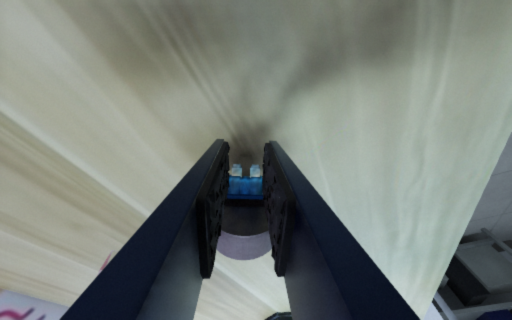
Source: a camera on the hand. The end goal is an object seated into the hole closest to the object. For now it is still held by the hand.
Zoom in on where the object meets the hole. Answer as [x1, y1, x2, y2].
[190, 140, 290, 240]
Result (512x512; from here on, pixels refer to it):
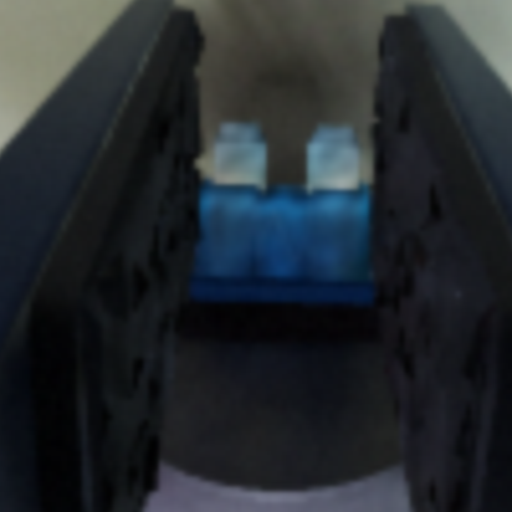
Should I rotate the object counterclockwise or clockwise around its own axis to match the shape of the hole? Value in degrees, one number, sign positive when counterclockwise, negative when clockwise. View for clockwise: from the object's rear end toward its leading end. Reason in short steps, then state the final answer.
Across its leading end, its midline runs from (192, 286) to (372, 291)
Matched to the hole, that would run from (192, 287) to (372, 289)
So it's rolled about 2° clockwise
Answer: 2
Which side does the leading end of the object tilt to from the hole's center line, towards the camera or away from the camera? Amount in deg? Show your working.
If it were straight, the object would be seen about 43° from end-on
It's seen about 57° from end-on
Its rear end leans 57 - 43 = 14° away from the camera, so its leading end points towards the camera
Answer: Towards, 14°
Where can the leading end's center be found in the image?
(283, 288)
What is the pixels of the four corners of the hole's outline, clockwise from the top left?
(173, 260), (394, 262), (405, 341), (161, 340)
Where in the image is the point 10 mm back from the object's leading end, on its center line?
(285, 204)
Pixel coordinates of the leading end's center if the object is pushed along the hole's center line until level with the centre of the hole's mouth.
(282, 299)
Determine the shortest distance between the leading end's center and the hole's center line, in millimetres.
0.2 mm
